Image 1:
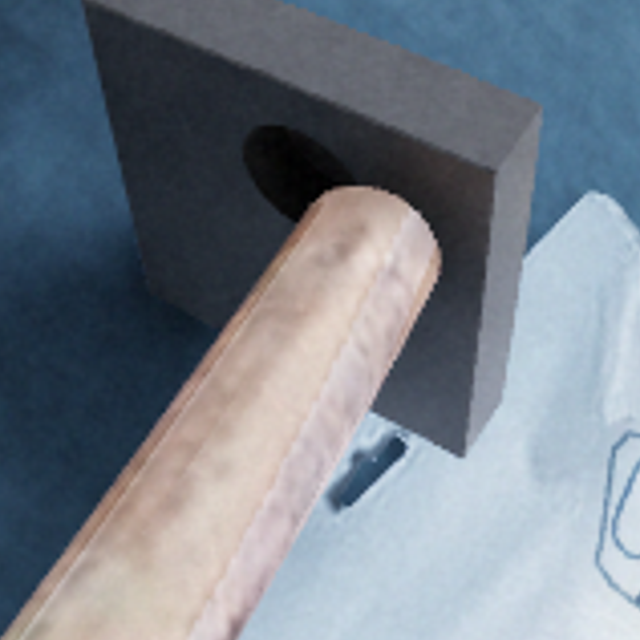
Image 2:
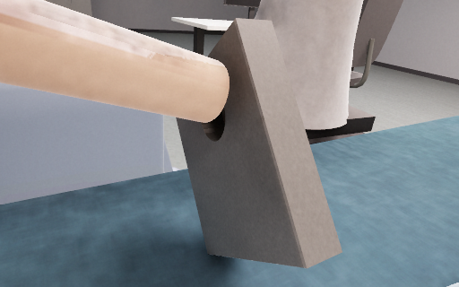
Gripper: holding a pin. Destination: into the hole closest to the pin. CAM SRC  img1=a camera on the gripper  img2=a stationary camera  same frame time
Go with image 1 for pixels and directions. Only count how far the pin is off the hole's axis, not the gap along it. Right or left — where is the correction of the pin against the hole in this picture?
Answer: Left
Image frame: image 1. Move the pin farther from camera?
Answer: Yes
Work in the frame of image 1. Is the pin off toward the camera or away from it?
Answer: toward
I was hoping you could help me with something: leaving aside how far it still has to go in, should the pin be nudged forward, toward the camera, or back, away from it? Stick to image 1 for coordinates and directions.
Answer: back
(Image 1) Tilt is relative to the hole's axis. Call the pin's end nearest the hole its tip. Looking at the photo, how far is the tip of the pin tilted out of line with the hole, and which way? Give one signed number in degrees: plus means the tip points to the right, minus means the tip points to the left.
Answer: -4°
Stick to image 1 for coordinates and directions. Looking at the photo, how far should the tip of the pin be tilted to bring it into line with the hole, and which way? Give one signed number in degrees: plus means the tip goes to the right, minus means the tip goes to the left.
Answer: 4°
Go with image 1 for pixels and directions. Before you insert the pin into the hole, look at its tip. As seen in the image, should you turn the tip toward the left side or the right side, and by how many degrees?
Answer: The right side, 4 degrees
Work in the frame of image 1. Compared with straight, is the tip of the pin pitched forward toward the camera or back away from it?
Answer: The tip is pitched back away from the camera.
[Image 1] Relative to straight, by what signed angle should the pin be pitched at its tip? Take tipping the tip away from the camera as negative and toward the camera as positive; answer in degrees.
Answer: +16°
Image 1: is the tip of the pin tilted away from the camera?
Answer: yes
